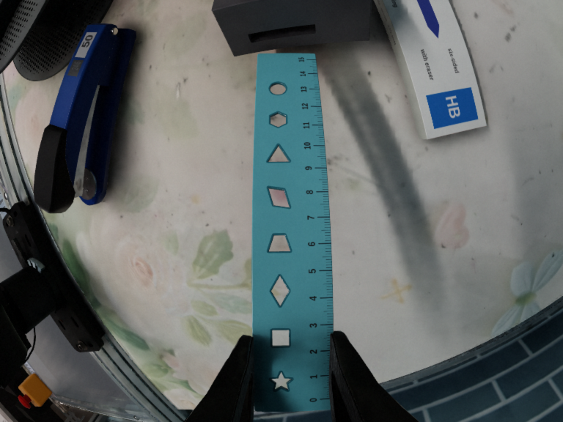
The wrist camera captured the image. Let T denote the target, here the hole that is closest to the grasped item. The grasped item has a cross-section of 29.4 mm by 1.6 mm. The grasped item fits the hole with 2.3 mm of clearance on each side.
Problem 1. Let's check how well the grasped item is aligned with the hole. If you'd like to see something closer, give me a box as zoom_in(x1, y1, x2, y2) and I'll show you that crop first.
zoom_in(100, 0, 450, 350)
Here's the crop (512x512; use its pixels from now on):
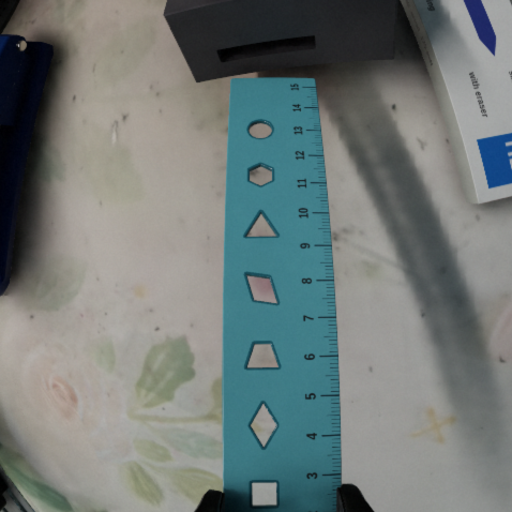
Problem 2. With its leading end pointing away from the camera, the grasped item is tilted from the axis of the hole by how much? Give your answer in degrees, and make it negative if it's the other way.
0
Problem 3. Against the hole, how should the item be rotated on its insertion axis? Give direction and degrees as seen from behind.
Anticlockwise 11°
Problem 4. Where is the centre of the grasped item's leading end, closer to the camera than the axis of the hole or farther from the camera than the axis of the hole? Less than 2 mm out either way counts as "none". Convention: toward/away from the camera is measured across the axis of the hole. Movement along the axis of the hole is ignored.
Farther
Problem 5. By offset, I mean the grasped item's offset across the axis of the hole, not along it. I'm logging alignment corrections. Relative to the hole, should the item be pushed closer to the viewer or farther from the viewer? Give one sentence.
It should be pushed closer to the viewer.
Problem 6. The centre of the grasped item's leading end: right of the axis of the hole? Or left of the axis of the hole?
Right
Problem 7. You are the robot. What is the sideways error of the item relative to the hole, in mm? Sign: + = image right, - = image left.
+2 mm
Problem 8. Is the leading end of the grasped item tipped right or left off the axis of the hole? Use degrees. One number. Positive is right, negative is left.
+1
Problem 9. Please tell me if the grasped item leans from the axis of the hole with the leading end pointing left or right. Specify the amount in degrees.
Right, 1°
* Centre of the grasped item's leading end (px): (273, 78)
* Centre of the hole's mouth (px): (266, 48)
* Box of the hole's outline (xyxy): [216, 35, 316, 62]
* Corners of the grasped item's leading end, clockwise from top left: (230, 78), (315, 77), (314, 81), (230, 81)
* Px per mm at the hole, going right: 2.9
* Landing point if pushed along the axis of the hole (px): (272, 64)
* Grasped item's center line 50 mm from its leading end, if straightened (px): (278, 199)
